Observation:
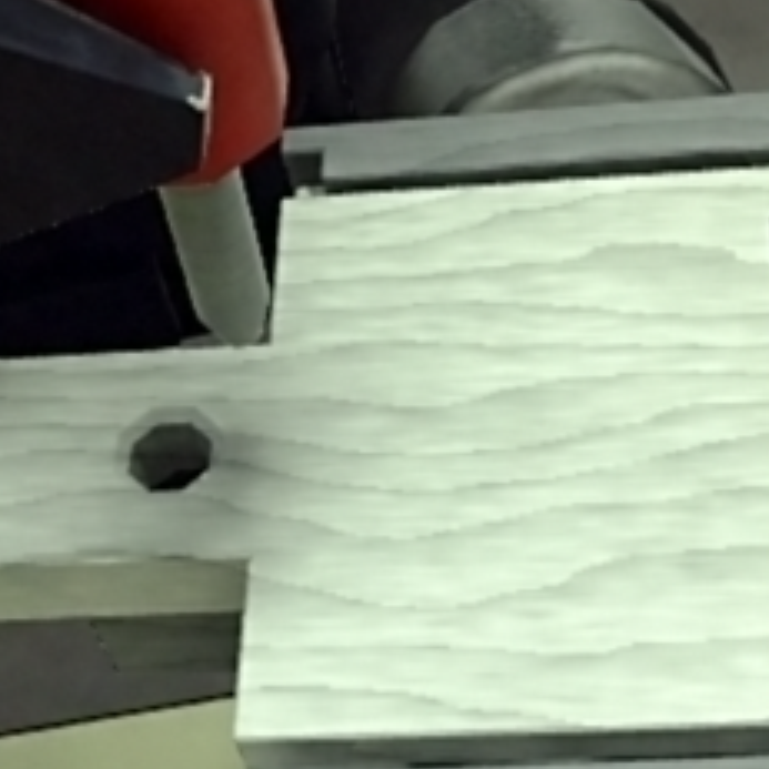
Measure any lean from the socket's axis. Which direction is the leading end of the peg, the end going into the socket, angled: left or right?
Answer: left
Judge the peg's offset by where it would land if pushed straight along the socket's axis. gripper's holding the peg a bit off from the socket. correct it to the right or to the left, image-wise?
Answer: to the left
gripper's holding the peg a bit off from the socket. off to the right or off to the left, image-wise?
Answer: to the right
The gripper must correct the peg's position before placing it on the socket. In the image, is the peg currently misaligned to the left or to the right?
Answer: To the right
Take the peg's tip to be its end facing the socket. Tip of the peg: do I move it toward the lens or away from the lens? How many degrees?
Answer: Away from the lens, 3°
